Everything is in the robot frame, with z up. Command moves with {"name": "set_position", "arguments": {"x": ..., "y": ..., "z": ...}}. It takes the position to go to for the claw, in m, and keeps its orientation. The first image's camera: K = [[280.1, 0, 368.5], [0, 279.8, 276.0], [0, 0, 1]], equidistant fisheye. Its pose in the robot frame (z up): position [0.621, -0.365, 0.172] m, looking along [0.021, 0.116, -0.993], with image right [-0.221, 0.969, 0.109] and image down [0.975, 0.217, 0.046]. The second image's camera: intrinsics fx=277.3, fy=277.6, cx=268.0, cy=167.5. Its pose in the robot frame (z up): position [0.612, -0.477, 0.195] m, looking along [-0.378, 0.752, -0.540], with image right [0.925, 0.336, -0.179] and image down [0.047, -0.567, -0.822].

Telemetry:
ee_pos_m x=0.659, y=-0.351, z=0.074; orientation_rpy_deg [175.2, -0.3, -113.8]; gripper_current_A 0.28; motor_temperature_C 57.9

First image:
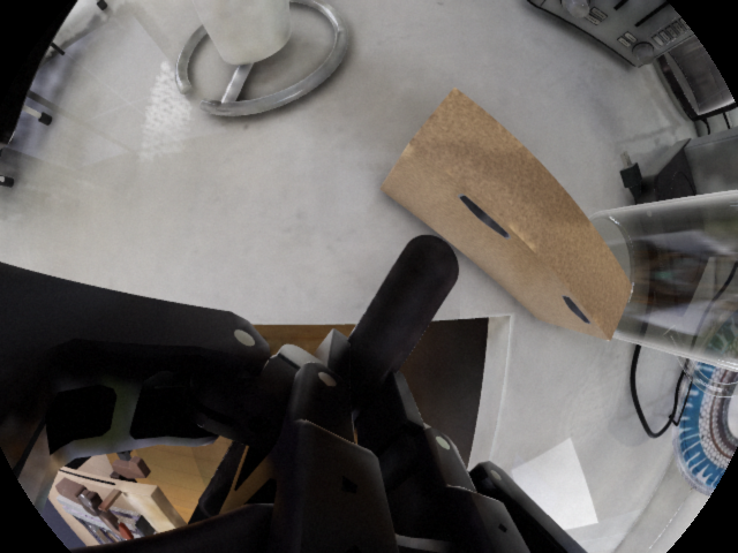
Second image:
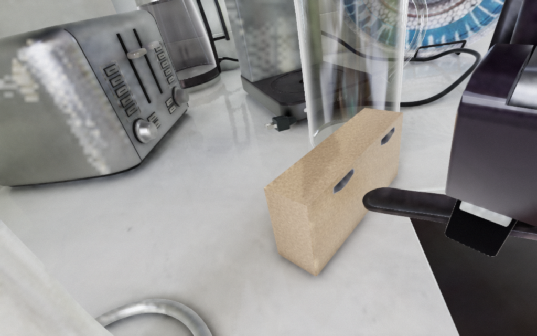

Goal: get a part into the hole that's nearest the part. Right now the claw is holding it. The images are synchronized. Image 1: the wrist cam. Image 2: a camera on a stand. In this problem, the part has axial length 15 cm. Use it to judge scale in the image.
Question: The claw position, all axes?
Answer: x=0.659, y=-0.351, z=0.074
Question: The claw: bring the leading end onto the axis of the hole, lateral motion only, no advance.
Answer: {"name": "set_position", "arguments": {"x": 0.663, "y": -0.342, "z": 0.072}}
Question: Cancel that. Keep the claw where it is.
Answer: {"name": "set_position", "arguments": {"x": 0.659, "y": -0.351, "z": 0.074}}
